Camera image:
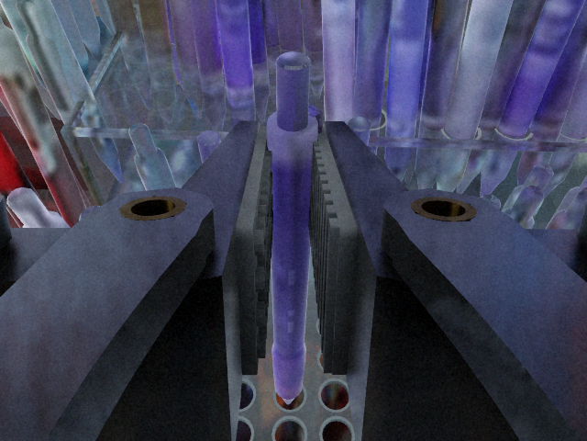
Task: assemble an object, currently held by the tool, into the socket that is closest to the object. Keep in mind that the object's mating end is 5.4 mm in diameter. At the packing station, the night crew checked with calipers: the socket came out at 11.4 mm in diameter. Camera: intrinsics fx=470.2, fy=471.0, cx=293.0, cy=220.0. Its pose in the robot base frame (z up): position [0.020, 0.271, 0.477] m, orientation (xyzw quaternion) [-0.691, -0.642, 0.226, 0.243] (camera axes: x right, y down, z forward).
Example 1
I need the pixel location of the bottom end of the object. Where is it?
(288,403)
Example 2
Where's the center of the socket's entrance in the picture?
(289,394)
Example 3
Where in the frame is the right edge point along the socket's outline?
(304,394)
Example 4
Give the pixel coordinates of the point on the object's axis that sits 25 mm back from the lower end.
(288,374)
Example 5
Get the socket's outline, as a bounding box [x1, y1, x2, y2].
[275, 380, 304, 409]
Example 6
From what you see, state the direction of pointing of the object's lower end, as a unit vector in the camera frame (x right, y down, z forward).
[-0.01, 0.69, 0.73]
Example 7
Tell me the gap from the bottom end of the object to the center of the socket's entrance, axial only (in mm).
0.9 mm
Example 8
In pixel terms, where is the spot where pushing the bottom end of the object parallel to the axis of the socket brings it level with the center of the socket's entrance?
(288,403)
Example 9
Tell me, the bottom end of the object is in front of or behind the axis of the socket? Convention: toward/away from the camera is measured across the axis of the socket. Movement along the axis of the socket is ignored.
In front
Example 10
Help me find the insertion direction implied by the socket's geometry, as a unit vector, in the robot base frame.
[0.00, 0.00, -1.00]
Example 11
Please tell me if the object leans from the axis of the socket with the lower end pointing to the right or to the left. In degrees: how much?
Left, 1 deg
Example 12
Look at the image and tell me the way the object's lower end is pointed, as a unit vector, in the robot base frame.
[0.08, -0.02, -1.00]
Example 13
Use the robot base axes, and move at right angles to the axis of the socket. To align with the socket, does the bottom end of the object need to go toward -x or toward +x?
-x
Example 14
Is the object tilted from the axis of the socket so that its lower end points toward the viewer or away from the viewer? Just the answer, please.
Toward
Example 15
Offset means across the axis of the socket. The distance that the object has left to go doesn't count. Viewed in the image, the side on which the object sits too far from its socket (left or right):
Left
